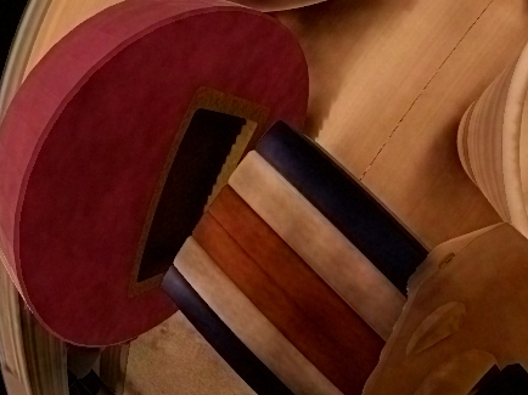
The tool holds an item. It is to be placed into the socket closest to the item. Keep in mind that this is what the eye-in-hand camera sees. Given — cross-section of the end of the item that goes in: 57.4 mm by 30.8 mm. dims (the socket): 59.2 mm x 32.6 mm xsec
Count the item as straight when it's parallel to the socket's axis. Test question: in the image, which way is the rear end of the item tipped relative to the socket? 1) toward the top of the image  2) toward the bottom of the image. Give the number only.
2

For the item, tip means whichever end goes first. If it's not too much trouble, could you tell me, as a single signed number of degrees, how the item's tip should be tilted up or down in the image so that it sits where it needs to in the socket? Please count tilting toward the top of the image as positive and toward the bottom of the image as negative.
-10°

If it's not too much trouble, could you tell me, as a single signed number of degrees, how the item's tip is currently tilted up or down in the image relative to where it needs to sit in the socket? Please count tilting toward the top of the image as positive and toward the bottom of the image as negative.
+10°

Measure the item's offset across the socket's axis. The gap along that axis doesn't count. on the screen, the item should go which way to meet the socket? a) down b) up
a

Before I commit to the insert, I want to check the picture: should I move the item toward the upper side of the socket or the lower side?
Move it toward the lower side in the picture.

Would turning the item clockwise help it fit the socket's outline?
No.

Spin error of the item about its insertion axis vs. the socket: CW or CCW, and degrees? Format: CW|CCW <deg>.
CW 6

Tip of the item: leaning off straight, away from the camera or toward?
Toward

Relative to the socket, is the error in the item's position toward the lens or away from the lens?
Toward the lens

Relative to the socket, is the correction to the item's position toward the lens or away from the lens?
Away from the lens

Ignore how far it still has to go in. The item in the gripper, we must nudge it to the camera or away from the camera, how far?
Away from the camera, 5.6 mm.
